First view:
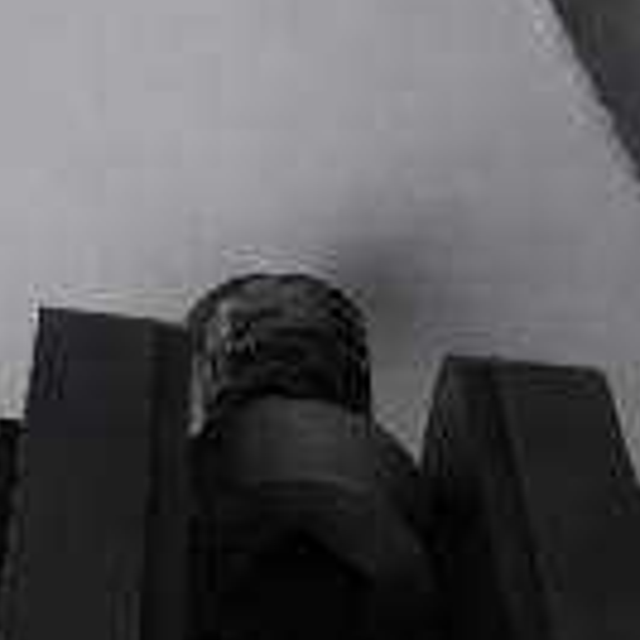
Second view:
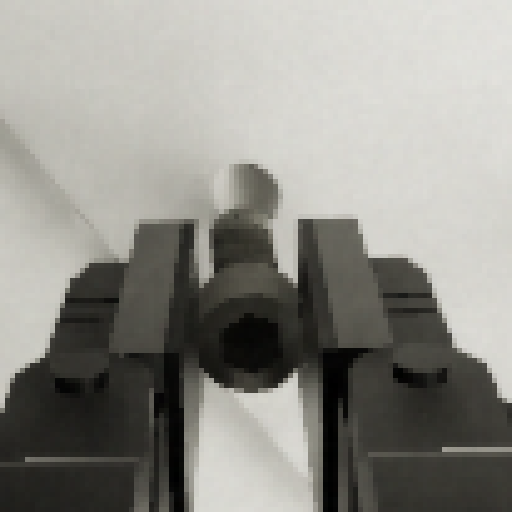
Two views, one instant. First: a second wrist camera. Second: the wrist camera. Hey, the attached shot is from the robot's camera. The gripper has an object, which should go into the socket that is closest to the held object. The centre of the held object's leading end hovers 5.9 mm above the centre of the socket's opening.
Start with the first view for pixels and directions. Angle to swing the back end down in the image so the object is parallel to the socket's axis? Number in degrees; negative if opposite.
-4
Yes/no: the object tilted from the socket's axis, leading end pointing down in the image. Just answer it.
No
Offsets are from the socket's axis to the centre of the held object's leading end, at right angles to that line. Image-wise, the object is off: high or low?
High
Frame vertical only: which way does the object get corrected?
Toward the bottom
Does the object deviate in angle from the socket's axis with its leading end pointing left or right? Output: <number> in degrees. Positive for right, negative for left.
+15
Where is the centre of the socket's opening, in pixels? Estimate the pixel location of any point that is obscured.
(258, 359)
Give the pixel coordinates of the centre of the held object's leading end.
(286, 343)
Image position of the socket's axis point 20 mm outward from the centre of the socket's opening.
(369, 498)
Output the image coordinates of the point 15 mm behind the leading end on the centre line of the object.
(290, 476)
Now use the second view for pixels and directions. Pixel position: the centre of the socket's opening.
(246, 193)
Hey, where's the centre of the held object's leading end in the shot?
(241, 234)
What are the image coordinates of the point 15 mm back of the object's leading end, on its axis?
(246, 289)
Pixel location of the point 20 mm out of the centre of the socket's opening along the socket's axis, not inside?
(213, 277)
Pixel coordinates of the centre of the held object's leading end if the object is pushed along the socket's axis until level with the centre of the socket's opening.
(250, 211)
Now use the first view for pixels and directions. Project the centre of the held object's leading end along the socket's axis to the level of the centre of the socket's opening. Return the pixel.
(257, 308)
